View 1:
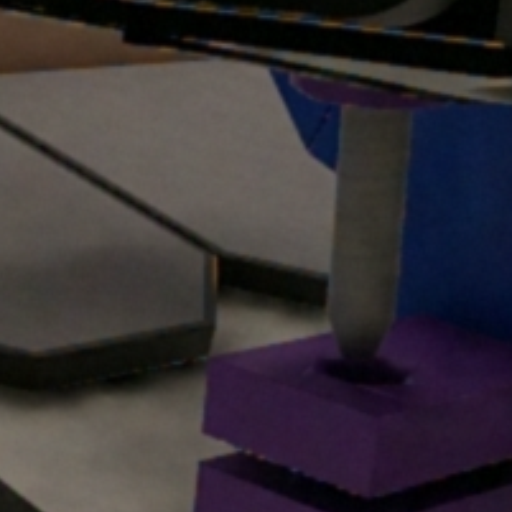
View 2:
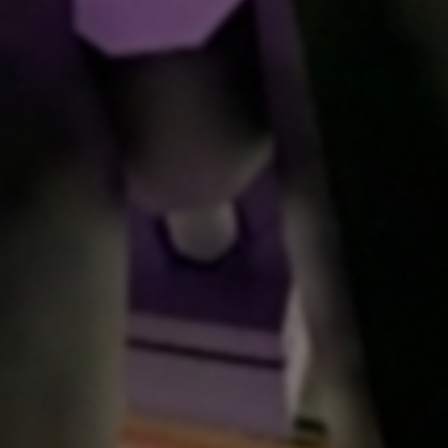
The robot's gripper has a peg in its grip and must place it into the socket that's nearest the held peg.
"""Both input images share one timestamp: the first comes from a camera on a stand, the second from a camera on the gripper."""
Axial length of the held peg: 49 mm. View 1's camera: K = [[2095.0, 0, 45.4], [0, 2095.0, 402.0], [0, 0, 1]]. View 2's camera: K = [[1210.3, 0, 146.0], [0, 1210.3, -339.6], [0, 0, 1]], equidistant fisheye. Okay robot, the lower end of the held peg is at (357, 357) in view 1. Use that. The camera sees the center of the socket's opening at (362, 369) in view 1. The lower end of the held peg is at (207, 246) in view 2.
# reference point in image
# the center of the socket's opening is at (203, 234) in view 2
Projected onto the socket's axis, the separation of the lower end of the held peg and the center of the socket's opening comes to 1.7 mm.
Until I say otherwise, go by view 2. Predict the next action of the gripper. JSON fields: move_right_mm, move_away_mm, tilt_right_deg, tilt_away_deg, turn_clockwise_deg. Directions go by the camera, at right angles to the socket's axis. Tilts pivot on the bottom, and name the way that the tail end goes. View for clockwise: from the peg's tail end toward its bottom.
{"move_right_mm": -0.1, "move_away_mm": 2.4, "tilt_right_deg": 1, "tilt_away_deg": 4, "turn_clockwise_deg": 0}
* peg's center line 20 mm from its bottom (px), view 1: (374, 137)
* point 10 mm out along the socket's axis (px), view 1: (375, 261)
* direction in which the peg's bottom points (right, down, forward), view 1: [-0.02, 0.93, 0.36]
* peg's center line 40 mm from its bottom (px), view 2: (162, 35)
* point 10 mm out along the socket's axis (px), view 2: (195, 187)
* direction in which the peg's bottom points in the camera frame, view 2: [0.12, 0.77, 0.63]
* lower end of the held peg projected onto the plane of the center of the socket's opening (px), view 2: (208, 254)
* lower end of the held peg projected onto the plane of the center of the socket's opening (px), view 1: (355, 375)
